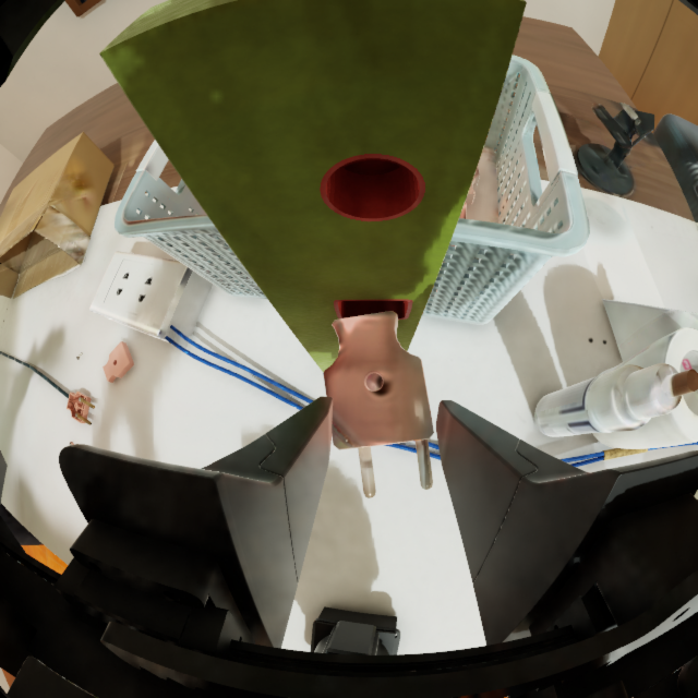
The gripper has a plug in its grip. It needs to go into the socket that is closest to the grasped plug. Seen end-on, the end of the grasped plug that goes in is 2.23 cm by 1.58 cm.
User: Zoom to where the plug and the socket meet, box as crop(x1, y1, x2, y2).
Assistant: crop(180, 240, 490, 550)
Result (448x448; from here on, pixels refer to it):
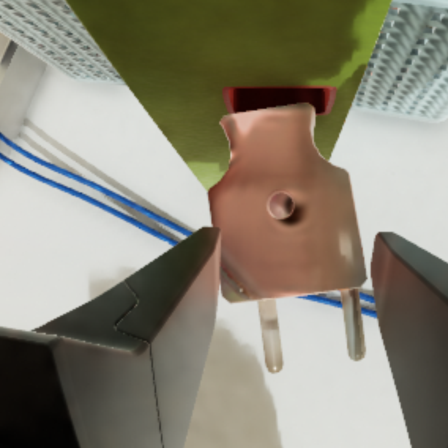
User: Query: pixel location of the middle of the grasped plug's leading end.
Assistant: (268, 116)
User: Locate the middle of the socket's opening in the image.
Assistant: (279, 101)
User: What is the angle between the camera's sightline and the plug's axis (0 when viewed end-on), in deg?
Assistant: 70
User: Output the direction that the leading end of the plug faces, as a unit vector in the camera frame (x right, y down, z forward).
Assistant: [-0.11, -0.96, 0.26]
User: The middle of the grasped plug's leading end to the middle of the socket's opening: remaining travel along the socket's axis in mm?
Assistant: 3.7 mm
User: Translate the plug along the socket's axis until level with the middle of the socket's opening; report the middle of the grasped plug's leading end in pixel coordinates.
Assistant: (268, 101)
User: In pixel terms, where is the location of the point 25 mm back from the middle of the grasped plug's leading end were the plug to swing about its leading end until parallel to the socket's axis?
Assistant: (268, 220)
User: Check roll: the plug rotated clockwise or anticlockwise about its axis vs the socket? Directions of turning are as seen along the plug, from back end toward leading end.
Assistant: Anticlockwise
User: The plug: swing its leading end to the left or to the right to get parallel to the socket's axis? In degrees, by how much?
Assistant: 7 degrees right
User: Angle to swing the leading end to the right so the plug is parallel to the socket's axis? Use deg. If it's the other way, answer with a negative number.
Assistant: +7
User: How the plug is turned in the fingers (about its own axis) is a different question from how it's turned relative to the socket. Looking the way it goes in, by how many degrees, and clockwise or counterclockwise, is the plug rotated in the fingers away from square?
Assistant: It's rotated 8° counterclockwise away from square.
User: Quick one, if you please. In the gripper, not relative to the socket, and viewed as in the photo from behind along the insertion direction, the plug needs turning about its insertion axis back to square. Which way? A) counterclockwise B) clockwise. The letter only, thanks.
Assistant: B
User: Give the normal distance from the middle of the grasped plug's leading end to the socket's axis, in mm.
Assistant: 2.6
